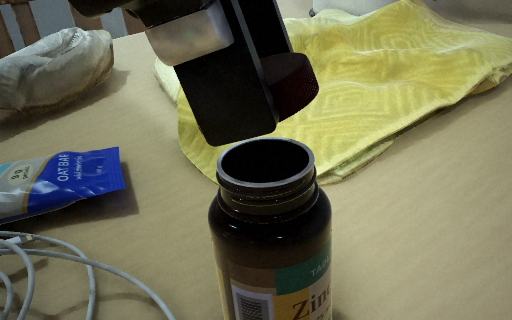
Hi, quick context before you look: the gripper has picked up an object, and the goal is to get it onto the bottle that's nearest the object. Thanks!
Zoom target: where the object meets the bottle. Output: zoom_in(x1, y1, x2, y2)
zoom_in(120, 40, 330, 250)
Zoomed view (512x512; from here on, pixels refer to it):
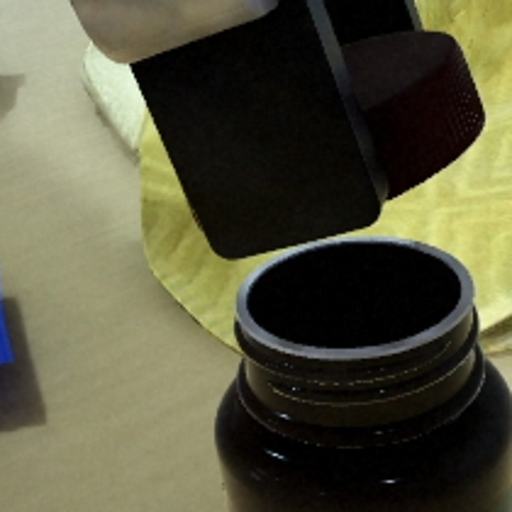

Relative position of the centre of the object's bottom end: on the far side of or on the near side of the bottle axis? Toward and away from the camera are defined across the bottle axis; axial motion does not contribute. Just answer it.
Near side

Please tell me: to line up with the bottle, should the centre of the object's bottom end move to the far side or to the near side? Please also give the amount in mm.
4 mm to the far side

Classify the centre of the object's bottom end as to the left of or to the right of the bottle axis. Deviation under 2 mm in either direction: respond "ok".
ok

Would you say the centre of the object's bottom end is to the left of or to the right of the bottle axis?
Left

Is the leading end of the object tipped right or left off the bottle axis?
Right

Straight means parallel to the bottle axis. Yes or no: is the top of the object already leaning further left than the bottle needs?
yes

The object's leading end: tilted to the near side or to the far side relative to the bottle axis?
Near side

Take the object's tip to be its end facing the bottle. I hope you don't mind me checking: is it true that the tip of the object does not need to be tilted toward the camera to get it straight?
Yes
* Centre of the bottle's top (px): x=353, y=290
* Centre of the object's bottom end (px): x=338, y=164
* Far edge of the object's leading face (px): x=338, y=120
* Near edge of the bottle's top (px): x=359, y=355
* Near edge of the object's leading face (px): x=339, y=221
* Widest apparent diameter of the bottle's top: 242 px
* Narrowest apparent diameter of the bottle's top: 119 px
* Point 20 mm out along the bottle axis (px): x=343, y=164
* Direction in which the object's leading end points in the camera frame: [0.35, 0.85, 0.40]
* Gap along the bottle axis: 21 mm
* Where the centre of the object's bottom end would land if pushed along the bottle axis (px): x=350, y=302
